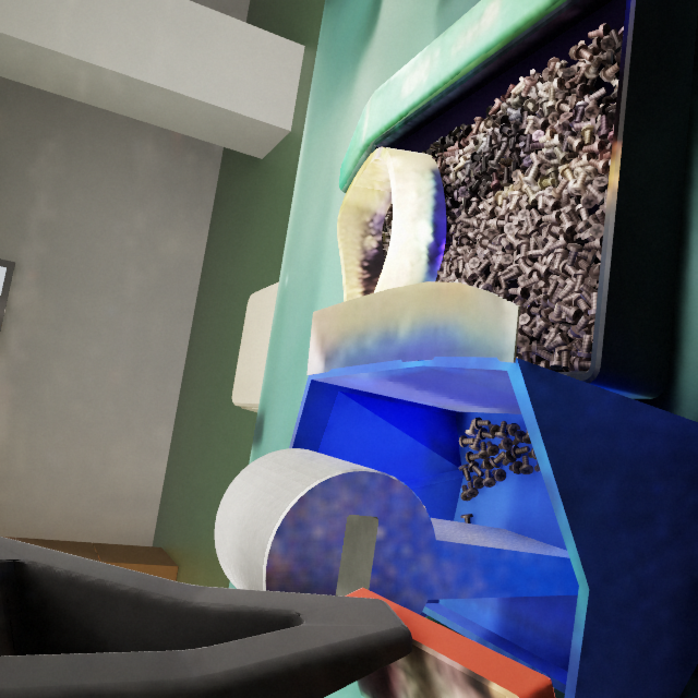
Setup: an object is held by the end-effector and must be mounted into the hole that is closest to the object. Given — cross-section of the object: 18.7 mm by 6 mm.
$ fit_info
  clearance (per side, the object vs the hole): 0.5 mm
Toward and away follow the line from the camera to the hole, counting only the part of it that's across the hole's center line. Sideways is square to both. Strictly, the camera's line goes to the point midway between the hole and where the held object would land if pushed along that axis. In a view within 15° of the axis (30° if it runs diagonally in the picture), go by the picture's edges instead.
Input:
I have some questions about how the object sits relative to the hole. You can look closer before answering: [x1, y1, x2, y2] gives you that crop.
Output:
[250, 398, 550, 698]
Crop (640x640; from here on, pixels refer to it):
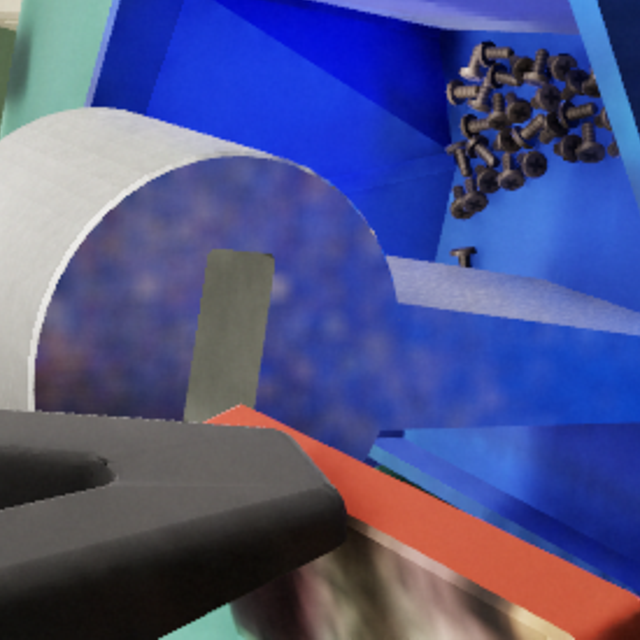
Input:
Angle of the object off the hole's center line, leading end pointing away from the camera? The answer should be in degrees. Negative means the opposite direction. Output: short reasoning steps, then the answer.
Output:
If it were straight, the object would be seen about 33° from end-on
It's seen about 35° from end-on
Its back end leans 35 - 33 = 2° away from the camera, so its leading end points toward the camera
=> -2
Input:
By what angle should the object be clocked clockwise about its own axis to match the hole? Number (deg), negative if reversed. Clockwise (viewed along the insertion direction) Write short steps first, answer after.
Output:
Across its leading end, its midline runs from [207, 532] to [266, 501]
Matched to the hole, that would run from [207, 517] to [267, 515]
So it's rolled about 24° counterclockwise
=> 24
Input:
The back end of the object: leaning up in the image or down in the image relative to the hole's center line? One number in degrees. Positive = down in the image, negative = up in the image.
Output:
-4
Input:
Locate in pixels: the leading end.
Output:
[237, 516]
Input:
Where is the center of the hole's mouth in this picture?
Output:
[227, 359]
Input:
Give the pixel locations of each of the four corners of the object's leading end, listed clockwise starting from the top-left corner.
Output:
[181, 428], [241, 399], [291, 602], [233, 635]
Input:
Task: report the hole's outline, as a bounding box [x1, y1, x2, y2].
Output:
[176, 248, 276, 469]
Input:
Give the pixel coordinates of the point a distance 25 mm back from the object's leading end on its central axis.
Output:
[414, 626]
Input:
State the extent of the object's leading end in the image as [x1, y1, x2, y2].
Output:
[181, 399, 291, 635]
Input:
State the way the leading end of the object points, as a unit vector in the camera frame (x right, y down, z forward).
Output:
[-0.49, 0.06, 0.87]
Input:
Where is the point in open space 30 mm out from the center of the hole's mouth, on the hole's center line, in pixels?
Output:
[402, 467]
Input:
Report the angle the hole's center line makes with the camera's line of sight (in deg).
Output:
30°
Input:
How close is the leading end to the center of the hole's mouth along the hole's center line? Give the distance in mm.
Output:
8.3 mm
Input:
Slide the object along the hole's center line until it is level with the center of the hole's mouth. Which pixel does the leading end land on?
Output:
[197, 483]
